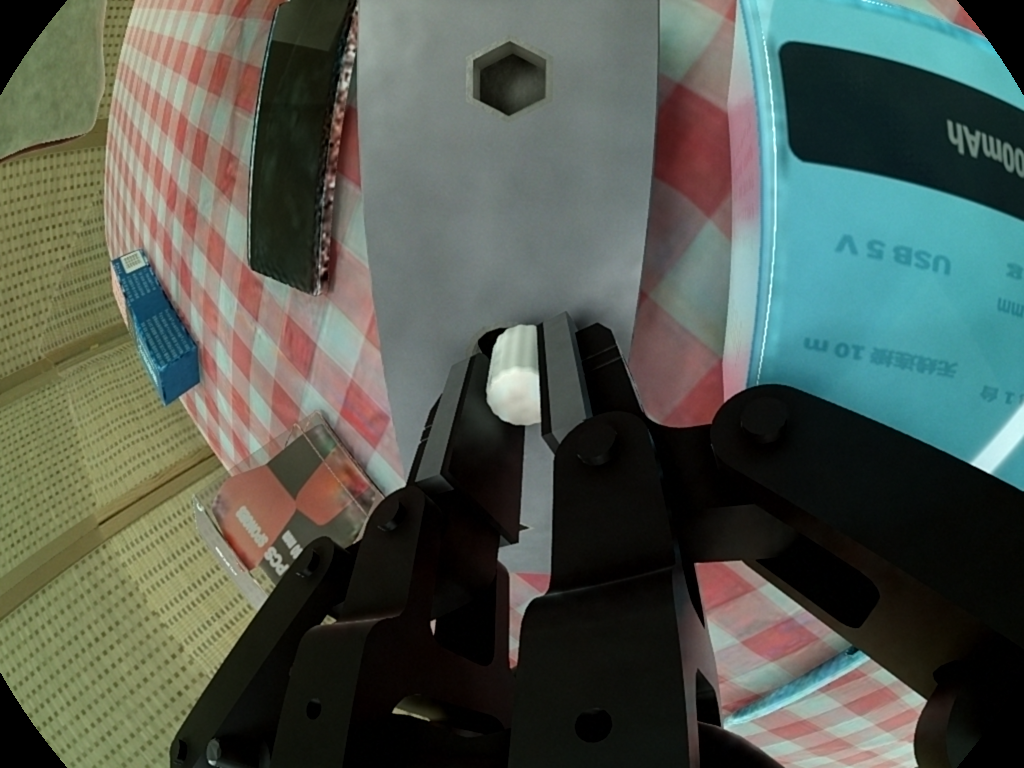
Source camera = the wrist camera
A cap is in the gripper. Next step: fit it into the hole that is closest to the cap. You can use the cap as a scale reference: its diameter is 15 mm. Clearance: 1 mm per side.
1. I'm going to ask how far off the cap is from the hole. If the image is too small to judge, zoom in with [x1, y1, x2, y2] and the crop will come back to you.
[420, 270, 630, 480]
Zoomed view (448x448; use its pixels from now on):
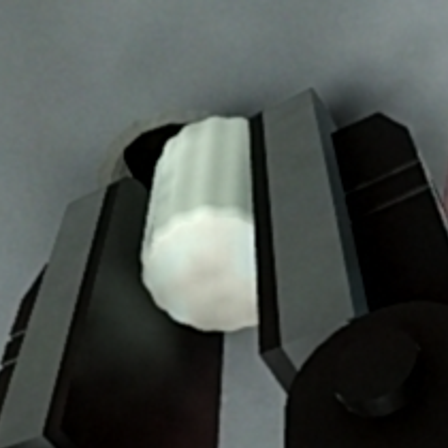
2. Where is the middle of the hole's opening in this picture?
(184, 190)
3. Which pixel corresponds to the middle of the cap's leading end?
(225, 174)
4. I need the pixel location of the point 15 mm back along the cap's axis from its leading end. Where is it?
(220, 254)
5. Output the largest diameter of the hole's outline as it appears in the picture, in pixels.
149 px
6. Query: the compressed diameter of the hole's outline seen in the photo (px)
129 px
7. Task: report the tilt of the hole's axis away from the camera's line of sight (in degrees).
28.6°
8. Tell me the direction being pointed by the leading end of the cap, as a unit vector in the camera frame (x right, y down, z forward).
[0.06, -0.57, 0.82]
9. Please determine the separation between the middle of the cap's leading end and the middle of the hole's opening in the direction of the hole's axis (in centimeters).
0.3 cm
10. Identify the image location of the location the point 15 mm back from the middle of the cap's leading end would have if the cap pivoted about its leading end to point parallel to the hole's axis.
(221, 247)
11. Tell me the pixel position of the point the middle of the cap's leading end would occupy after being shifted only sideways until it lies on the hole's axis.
(183, 201)
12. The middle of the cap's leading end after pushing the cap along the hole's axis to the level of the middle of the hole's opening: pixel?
(226, 164)
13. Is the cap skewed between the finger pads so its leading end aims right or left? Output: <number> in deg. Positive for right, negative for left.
1.0
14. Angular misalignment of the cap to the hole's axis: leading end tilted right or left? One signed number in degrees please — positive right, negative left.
0.3
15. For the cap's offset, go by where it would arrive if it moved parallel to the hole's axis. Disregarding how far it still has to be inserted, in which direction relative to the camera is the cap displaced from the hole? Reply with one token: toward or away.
toward
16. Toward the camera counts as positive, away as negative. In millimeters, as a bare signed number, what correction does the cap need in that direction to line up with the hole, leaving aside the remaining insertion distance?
-4
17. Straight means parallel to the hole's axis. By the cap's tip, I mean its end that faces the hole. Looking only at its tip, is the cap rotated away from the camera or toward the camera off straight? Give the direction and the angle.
Toward the camera, 3.2°
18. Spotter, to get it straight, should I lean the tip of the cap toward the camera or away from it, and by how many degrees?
Away from the camera, 3.2°
